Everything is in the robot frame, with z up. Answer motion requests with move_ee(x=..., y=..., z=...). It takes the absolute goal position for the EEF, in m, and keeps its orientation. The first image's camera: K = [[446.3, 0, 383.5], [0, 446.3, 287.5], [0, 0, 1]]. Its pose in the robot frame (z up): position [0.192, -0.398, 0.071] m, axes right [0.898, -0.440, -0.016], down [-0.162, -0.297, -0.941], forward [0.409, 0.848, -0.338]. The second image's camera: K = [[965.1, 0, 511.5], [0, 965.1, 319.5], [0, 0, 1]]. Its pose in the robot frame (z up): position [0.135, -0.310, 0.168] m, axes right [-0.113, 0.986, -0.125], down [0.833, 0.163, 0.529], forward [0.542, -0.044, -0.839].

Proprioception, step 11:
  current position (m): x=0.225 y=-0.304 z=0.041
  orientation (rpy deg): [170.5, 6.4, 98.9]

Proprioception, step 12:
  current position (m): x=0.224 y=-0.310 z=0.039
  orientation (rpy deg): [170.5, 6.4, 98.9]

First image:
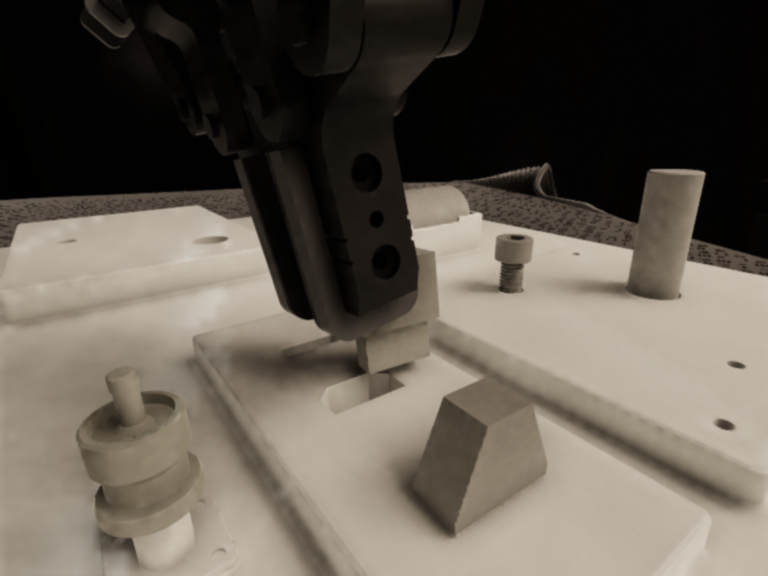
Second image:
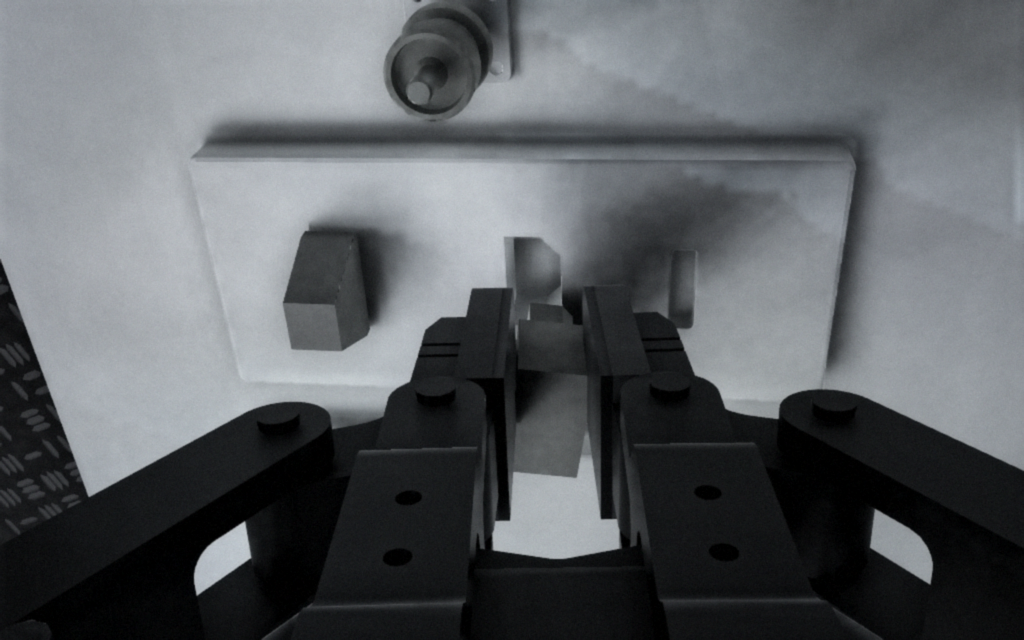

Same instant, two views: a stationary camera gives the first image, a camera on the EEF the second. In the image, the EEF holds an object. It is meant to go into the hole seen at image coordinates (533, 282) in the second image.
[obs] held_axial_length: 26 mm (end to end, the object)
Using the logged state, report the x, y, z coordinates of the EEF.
x=0.224 y=-0.310 z=0.039

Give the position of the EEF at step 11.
x=0.225 y=-0.304 z=0.041

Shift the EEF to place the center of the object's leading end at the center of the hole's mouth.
move_ee(x=0.213, y=-0.314, z=0.036)

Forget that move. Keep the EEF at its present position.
move_ee(x=0.224, y=-0.310, z=0.039)
